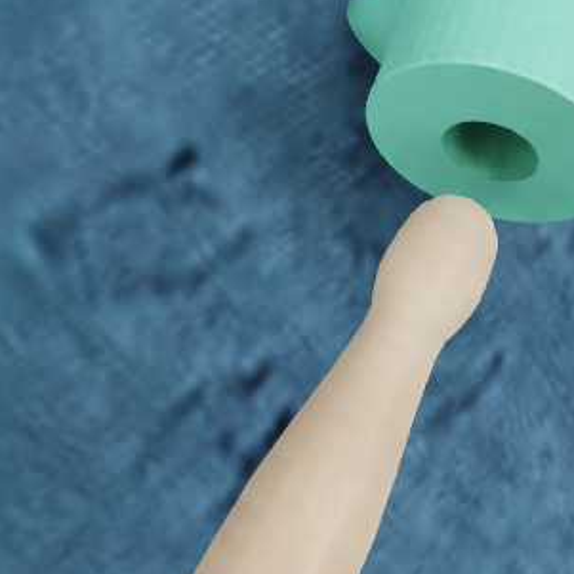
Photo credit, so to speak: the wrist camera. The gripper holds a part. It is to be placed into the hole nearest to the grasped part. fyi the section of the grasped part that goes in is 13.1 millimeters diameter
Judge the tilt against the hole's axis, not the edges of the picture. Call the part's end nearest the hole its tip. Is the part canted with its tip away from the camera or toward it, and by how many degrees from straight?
Tip away from the camera, 8.0°

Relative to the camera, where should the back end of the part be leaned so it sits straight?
Away from the camera
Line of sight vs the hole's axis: 56.8°
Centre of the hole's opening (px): [490, 152]
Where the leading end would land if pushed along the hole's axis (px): [487, 145]
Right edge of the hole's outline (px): [537, 168]
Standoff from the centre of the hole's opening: 10.6 mm

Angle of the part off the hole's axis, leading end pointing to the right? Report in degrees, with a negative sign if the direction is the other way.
7.7

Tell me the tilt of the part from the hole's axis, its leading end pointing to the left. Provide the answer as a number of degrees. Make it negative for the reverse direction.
-7.7

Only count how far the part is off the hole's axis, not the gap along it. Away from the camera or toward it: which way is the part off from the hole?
toward

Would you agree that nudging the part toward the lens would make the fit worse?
Yes
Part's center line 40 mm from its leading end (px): [326, 481]
